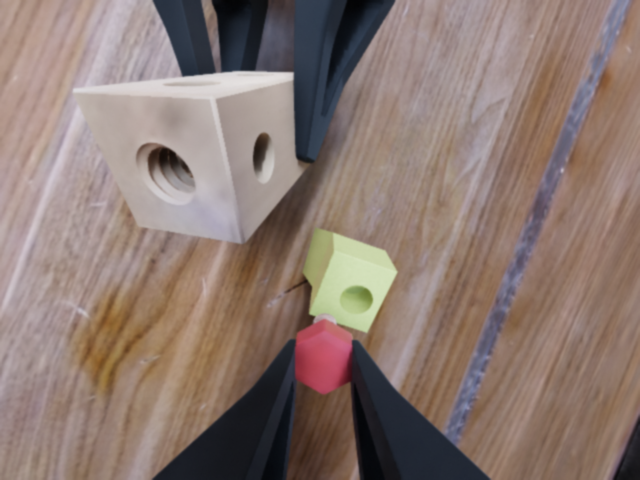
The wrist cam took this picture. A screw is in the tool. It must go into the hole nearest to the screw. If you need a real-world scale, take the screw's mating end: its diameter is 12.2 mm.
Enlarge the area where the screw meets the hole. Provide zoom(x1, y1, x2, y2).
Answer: zoom(270, 250, 450, 430)
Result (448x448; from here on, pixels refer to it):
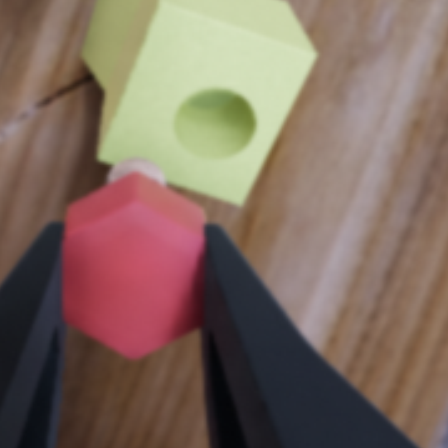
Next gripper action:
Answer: Tilt the screw's rear end 12 degrees away from the viewer, pivoting on its leading end. Shift the screw 16.7 mm to the right and 10.0 mm toward the viewer. Then push it straight in.
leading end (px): (136, 184)
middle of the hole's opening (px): (214, 124)
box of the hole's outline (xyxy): [174, 88, 256, 159]
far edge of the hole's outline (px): (216, 159)
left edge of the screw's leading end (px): (106, 186)
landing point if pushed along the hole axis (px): (136, 170)
